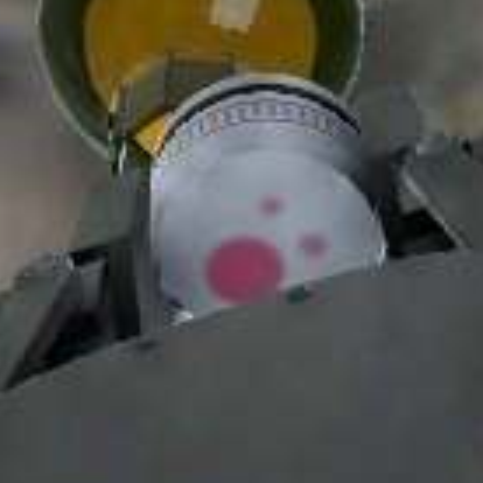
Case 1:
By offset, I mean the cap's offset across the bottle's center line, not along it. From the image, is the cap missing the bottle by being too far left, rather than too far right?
No
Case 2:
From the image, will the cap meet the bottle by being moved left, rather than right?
Yes
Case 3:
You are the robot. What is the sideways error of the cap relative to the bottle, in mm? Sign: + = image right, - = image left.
+9.4 mm
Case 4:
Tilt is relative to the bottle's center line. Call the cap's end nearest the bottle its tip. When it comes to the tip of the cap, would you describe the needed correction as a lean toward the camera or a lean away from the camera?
Toward
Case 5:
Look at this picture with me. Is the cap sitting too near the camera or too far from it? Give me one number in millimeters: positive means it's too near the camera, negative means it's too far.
+3.8 mm
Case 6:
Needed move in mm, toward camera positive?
-3.8 mm
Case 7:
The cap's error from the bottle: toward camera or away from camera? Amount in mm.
Toward camera, 3.8 mm.
